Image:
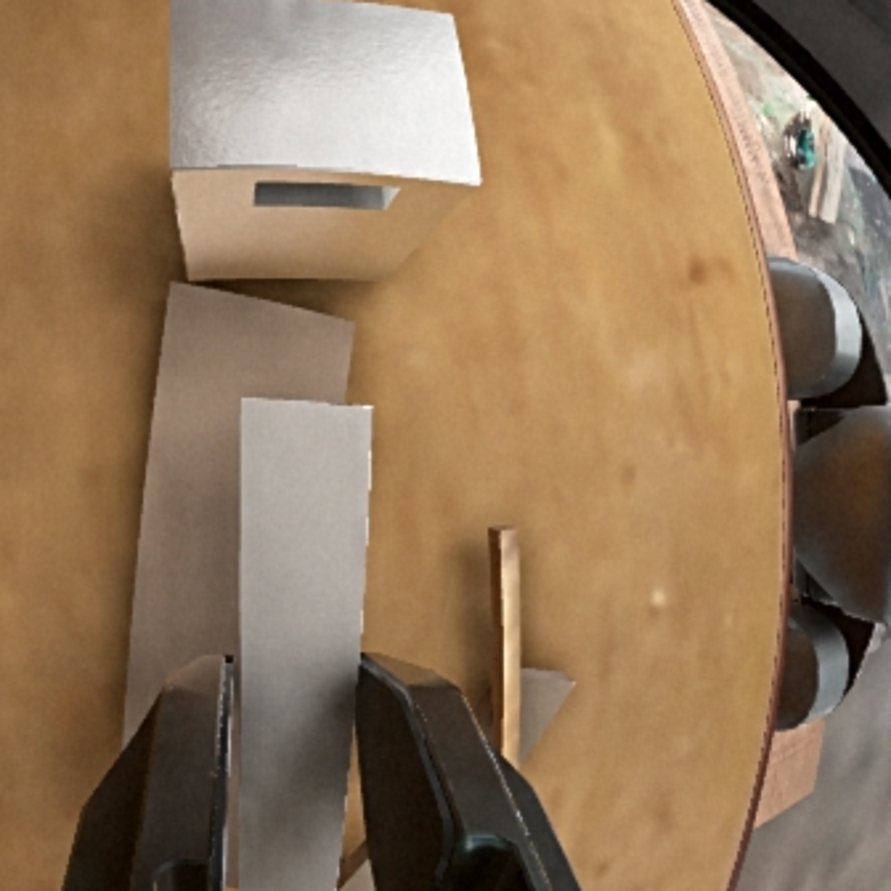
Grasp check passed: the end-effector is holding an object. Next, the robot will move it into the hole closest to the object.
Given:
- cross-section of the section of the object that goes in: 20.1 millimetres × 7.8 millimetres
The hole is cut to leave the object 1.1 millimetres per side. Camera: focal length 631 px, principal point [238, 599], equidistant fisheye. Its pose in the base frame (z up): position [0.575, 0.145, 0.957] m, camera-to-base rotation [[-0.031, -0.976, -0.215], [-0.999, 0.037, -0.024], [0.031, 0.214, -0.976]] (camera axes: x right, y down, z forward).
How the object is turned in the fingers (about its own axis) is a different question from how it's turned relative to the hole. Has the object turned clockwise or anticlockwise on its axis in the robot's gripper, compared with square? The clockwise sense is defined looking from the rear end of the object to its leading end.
Anticlockwise
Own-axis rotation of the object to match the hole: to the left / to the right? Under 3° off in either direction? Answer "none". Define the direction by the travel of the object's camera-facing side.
Right
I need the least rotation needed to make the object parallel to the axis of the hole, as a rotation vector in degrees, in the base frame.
[0, 1, 3]
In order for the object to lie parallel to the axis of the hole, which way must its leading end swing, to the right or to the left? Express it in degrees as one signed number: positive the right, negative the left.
-3
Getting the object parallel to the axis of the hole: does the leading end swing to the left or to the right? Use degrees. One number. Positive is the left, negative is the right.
3
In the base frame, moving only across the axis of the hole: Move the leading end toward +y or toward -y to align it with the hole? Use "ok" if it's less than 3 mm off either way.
-y
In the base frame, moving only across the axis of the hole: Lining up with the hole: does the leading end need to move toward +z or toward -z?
+z
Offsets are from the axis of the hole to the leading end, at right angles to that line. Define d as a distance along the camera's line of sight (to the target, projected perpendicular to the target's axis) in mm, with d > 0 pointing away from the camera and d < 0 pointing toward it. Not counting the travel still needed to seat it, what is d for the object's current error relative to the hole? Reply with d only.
3
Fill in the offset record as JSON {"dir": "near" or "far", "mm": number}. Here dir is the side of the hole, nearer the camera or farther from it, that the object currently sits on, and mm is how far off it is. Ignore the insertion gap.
{"dir": "far", "mm": 3}
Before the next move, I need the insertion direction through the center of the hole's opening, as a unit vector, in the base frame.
[1.00, 0.00, 0.00]
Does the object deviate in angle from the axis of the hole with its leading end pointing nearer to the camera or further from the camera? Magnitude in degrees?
1° nearer
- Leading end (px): [307, 401]
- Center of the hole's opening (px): [324, 195]
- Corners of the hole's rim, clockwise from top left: [255, 181], [400, 187], [384, 210], [252, 206]
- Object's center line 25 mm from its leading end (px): [302, 558]
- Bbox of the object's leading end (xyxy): [240, 398, 372, 406]
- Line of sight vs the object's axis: 85°
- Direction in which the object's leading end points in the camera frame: [0.02, -0.97, -0.23]
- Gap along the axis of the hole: 34 mm
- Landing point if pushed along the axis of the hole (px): [298, 202]
